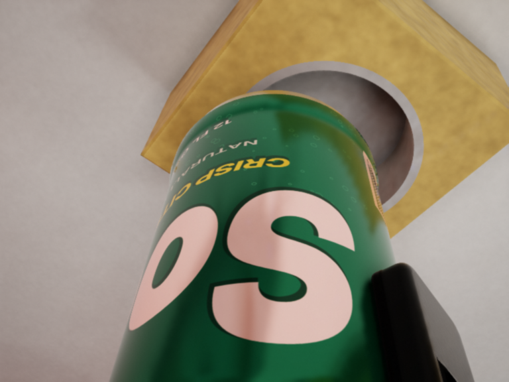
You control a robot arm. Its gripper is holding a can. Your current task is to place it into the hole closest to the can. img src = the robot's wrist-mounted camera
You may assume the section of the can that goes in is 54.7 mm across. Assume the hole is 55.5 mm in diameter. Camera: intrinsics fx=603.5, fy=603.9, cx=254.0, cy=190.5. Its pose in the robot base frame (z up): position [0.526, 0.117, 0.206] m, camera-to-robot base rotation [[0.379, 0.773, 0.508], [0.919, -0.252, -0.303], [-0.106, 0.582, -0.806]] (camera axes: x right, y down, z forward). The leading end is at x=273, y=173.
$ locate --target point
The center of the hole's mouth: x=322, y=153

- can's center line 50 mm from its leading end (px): x=270, y=307
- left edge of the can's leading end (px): x=180, y=169
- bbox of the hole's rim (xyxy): [234, 70, 413, 223]
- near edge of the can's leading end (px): x=278, y=88
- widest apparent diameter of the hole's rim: 180 px
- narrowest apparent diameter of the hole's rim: 152 px
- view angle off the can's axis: 34 deg
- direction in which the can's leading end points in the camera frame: [0.04, -0.58, 0.81]
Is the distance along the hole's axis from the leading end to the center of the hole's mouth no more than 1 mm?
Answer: no
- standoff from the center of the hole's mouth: 23.2 mm
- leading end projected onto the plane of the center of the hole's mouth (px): x=279, y=131
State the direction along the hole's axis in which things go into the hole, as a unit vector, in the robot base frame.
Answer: [0.00, 0.00, -1.00]
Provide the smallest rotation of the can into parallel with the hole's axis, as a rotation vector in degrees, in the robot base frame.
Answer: [4, -1, 0]
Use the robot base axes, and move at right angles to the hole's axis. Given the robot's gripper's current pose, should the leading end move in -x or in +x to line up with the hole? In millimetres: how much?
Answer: +x, 11.6 mm
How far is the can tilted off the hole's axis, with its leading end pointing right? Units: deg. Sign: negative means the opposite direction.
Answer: -4
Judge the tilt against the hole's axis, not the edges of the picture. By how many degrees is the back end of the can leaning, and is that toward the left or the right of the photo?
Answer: 4°, toward the right.
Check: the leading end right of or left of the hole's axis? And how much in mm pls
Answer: left, 13.6 mm
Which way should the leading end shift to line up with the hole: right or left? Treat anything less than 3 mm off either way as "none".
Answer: right
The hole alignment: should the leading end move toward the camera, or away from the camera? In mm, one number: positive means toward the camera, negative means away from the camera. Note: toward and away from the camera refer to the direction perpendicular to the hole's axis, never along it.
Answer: -6.6
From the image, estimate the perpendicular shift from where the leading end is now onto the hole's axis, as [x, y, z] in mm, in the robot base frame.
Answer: [11.6, 9.7, 0.0]
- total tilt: 4 deg
